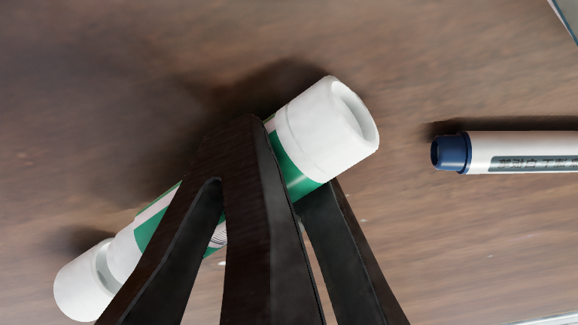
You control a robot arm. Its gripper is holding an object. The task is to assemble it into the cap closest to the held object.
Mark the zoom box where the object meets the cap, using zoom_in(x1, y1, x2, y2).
zoom_in(10, 155, 180, 325)
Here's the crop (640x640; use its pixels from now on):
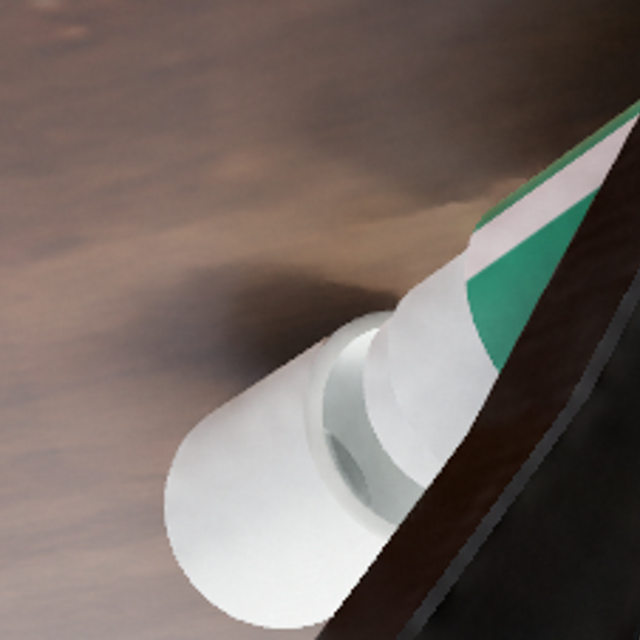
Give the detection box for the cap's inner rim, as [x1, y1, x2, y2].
[321, 324, 509, 534]
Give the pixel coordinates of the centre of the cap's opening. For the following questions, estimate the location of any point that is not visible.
[419, 427]
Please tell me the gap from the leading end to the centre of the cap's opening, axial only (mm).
14 mm
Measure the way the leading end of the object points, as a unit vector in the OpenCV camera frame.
[-0.75, 0.50, 0.44]
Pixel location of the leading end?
[443, 410]
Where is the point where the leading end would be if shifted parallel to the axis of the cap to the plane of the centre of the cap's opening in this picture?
[330, 477]
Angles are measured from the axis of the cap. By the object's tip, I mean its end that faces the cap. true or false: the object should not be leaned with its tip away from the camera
false
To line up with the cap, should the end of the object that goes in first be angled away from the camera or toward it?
away
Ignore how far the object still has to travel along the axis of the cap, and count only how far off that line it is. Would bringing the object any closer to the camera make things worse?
Yes
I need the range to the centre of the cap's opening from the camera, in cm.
18.5 cm
